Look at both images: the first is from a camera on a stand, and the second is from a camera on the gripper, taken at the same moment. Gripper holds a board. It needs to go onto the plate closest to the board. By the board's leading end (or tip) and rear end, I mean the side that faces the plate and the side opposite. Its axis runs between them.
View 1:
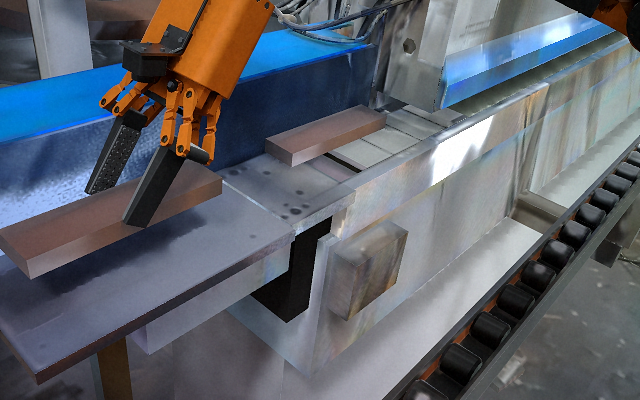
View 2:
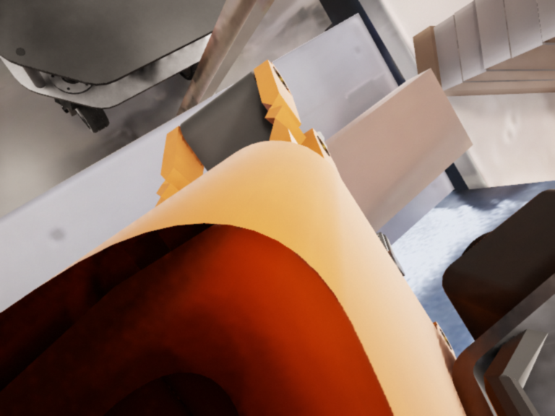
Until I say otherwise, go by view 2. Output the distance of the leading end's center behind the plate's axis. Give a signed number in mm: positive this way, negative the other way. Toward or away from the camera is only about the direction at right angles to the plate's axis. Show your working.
View 2: leading end at (311, 209), plate at (261, 212)
View 1: leading end at (123, 218), plate at (142, 249)
Let g be the gap along the axis, d the offset away from view 2's camera, and s the offset downward in view 2
s ≈ 1.1 mm
In view 2 it looks 23.9 mm out along the axis: 0.33 g + 0.95 d - 0.01 s = 23.9
In view 1 it looks 27.4 mm out along the axis: 0.78 g - 0.01 d + 0.62 s = 27.4
Solving: g = 34.4 mm, d = 13.2 mm
So: 13.2
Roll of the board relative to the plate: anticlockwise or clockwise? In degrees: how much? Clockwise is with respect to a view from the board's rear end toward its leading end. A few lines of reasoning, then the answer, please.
Across its leading end, its midline runs from (285, 170) to (336, 247)
Matched to the plate, that would run from (286, 169) to (336, 248)
So it's rolled about 1° anticlockwise
So: anticlockwise, 1°
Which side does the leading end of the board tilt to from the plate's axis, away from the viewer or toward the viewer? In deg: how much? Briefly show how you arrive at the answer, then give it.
Leading end at (311, 209)
10 mm back along its center line: (321, 209)
If it were straight, that would be at (321, 209)
The difference has a component of 0.2 px toward the viewer
At about 1.97 px/mm, that's 0.2 / 1.97 = 0.1 mm
Its rear end leans asin(0.1 / 10) = 1° that way, so its leading end points away from the viewer
So: away, 1°
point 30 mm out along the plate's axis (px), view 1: (140, 221)
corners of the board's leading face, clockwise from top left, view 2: (119, 293), (407, 80), (447, 150), (188, 377)
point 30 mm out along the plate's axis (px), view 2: (281, 210)
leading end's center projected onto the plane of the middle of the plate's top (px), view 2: (284, 212)
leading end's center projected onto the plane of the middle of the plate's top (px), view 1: (126, 250)
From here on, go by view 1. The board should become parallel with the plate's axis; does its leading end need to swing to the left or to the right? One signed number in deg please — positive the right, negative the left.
0
